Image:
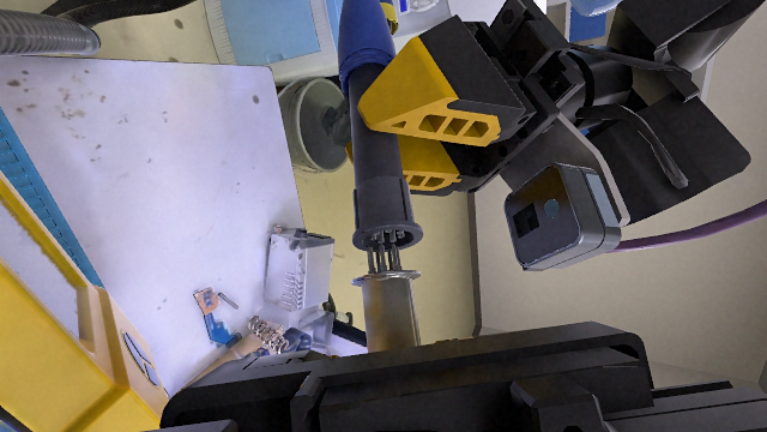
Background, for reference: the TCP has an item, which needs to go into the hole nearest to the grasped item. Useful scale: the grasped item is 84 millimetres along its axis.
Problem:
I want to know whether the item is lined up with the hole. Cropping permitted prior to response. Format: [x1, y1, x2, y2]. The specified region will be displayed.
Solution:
[310, 220, 470, 380]
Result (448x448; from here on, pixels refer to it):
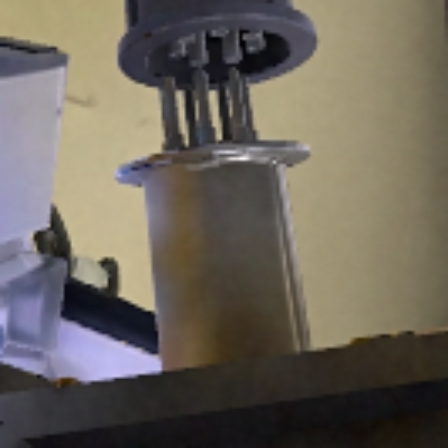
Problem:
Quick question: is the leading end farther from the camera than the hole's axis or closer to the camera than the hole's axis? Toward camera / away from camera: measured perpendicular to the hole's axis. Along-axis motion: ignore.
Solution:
farther
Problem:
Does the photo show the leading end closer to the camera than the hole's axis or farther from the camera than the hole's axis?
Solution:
farther
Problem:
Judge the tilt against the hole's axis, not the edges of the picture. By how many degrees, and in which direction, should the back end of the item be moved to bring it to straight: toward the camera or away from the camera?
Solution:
6.1°, toward the camera
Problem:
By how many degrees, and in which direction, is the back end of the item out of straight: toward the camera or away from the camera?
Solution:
6.1°, away from the camera
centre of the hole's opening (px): (218, 57)
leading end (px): (202, 78)
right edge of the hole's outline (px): (289, 50)
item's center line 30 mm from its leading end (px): (227, 283)
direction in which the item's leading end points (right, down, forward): [-0.12, -0.94, 0.33]
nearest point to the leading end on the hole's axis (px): (219, 68)
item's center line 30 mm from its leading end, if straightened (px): (222, 281)
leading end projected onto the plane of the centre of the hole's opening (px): (201, 68)
